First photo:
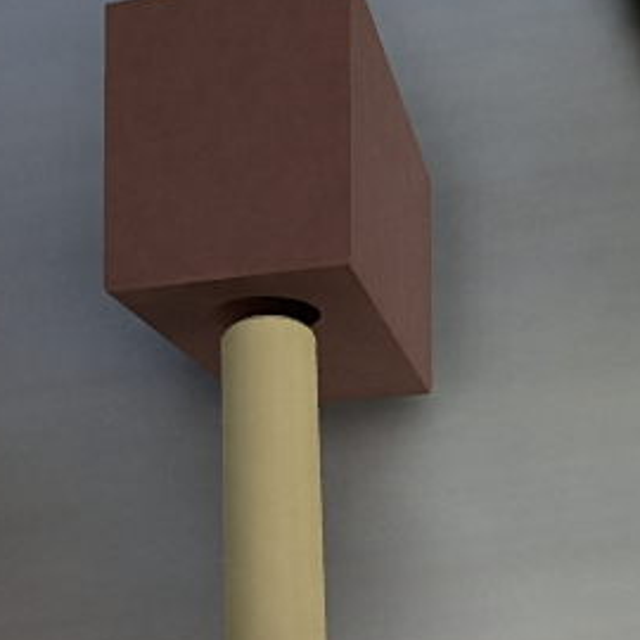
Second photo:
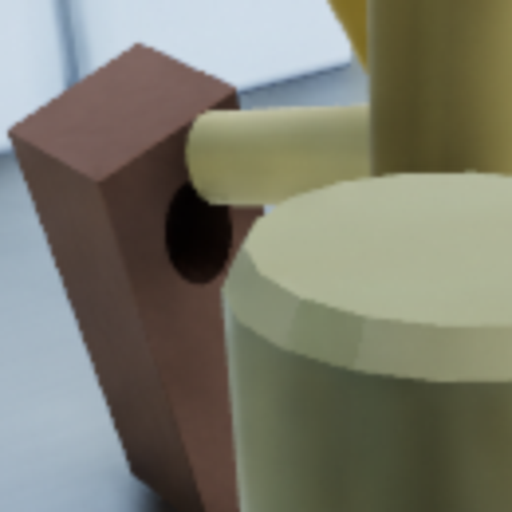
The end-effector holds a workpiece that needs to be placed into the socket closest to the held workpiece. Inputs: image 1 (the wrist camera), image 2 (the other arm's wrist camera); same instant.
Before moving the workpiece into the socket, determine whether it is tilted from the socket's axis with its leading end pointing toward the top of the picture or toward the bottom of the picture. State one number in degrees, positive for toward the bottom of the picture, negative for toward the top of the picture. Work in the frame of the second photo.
10
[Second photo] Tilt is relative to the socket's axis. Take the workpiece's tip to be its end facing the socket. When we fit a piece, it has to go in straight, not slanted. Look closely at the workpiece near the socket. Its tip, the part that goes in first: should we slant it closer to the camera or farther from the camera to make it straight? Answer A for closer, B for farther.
A
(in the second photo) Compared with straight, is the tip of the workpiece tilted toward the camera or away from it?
The tip is tilted 3° away from the camera.
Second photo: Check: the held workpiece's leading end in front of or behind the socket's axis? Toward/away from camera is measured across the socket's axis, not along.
in front
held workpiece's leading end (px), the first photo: (268, 336)
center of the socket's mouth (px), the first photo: (265, 315)
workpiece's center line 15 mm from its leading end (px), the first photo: (271, 482)
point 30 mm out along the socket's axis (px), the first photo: (265, 599)
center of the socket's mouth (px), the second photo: (199, 233)
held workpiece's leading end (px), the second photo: (212, 159)
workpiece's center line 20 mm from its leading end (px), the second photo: (286, 158)
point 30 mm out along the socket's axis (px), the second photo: (305, 293)
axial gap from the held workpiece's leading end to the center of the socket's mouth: 5.1 mm
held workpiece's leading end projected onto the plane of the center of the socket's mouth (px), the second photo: (194, 150)
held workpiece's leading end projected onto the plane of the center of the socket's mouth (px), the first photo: (268, 285)
